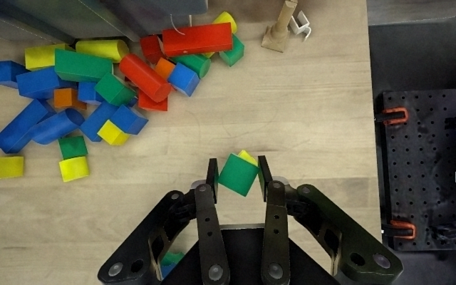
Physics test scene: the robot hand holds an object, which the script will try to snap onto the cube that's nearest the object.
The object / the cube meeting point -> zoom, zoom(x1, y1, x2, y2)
zoom(190, 120, 290, 220)
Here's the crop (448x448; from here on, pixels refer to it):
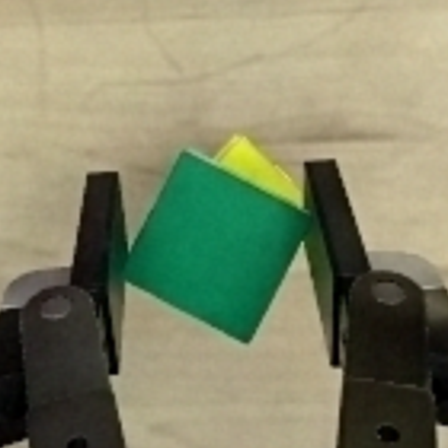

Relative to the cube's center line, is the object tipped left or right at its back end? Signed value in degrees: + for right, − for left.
0

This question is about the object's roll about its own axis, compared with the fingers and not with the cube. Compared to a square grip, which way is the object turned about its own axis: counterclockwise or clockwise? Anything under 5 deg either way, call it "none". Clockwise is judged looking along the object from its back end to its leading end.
Clockwise

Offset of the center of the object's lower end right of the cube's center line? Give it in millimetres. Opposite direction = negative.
-9

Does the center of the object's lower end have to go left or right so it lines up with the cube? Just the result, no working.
Right

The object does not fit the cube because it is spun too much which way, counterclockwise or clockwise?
counterclockwise

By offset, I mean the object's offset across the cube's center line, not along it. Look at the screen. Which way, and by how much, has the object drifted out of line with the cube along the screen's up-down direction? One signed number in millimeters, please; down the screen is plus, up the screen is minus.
+2 mm
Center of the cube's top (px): (247, 216)
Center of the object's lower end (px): (213, 228)
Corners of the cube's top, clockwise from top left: (241, 133), (330, 215), (252, 299), (163, 217)
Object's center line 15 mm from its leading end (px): (214, 237)
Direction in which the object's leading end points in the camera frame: [0.04, 0.04, 1.00]
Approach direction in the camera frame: [0.04, 0.04, 1.00]
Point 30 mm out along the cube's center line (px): (255, 231)

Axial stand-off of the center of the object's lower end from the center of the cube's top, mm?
Unclear when looking along the axis: roughly 0 to 21 mm. A look from the side would settle it.
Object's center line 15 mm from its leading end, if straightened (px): (215, 237)
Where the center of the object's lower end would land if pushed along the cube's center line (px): (212, 222)
